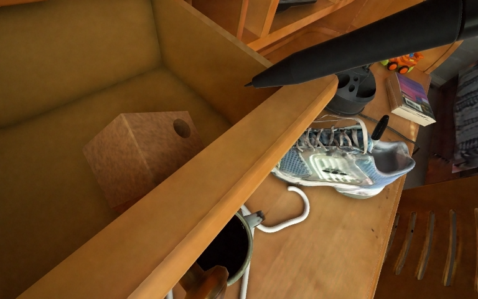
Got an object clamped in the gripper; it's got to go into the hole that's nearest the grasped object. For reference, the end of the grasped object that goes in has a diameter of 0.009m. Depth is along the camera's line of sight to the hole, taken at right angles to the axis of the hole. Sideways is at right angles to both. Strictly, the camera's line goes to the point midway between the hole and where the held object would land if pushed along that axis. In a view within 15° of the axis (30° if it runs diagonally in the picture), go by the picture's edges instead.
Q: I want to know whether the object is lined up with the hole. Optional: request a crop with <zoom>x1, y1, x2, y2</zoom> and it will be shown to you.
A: <zoom>150, 10, 340, 200</zoom>
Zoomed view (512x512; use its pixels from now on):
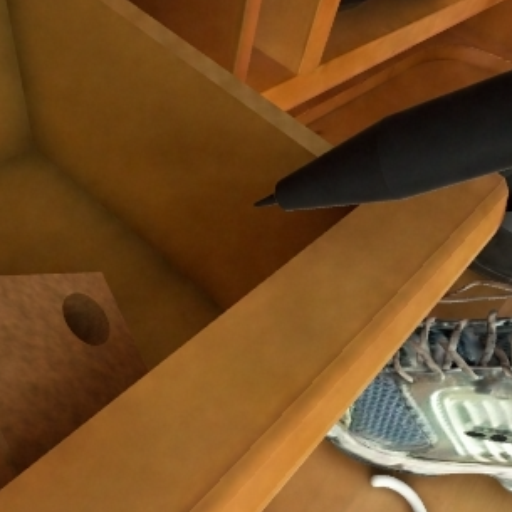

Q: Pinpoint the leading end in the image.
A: (254, 205)

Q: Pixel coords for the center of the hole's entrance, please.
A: (87, 319)

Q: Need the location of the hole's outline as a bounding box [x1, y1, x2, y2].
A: [62, 292, 109, 345]

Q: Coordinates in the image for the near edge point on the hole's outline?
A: (70, 329)

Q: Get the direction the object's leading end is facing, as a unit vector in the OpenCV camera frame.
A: [-0.75, 0.03, 0.66]

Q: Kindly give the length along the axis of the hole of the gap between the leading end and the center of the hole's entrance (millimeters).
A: 33.3 mm

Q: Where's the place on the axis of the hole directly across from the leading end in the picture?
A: (252, 216)

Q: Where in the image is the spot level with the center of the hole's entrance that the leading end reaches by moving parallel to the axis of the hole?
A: (94, 306)

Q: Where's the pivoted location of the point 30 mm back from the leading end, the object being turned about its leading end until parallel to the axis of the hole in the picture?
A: (478, 63)

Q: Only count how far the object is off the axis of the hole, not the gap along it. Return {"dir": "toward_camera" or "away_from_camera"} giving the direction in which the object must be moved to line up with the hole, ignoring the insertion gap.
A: {"dir": "toward_camera"}

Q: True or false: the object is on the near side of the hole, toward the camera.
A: False

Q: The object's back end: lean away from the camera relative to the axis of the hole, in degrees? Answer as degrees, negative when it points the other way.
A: -20

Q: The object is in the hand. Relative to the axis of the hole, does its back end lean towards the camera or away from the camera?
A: Towards

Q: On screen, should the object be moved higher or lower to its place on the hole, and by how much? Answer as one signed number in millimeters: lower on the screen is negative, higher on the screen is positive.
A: -1.1 mm

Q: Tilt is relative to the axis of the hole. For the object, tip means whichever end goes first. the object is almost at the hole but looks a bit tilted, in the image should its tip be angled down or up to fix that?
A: its tip should be angled down.

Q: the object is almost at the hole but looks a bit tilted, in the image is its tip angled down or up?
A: its tip is angled up.
